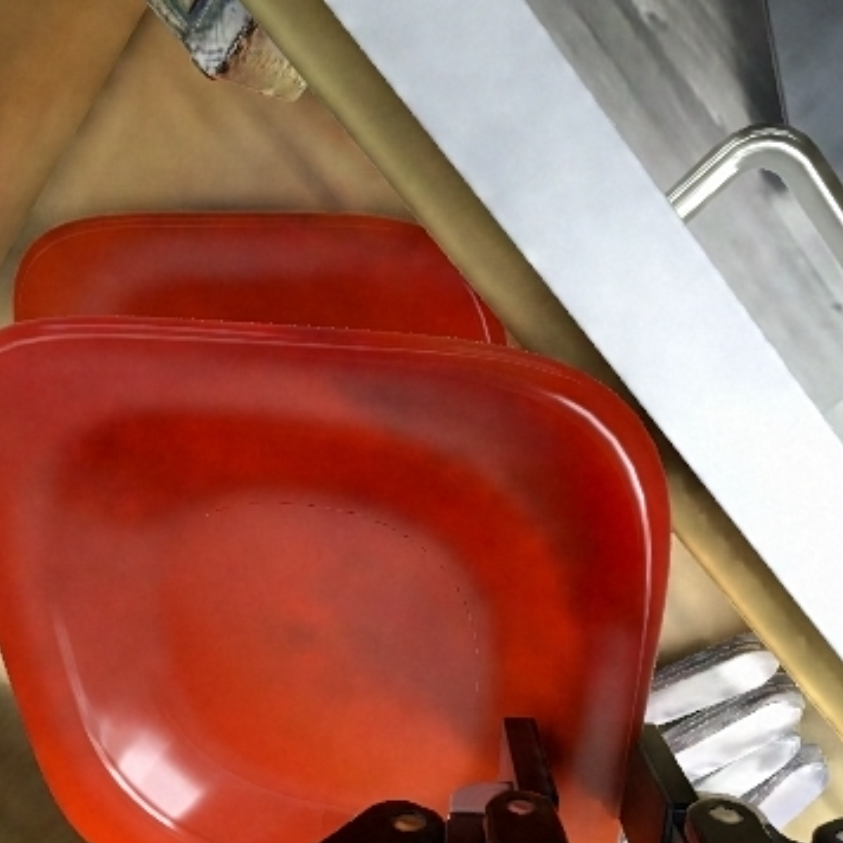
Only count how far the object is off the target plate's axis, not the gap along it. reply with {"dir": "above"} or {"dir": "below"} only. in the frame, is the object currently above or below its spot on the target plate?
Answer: {"dir": "below"}

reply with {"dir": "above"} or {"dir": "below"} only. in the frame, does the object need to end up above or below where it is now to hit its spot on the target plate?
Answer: {"dir": "above"}

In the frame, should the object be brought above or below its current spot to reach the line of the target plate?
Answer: Above

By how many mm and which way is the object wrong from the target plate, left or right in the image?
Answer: 45.8 mm right

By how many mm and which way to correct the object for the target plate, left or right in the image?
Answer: 45.8 mm left

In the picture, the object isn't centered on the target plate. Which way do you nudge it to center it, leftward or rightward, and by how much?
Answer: Leftward, 45.8 mm
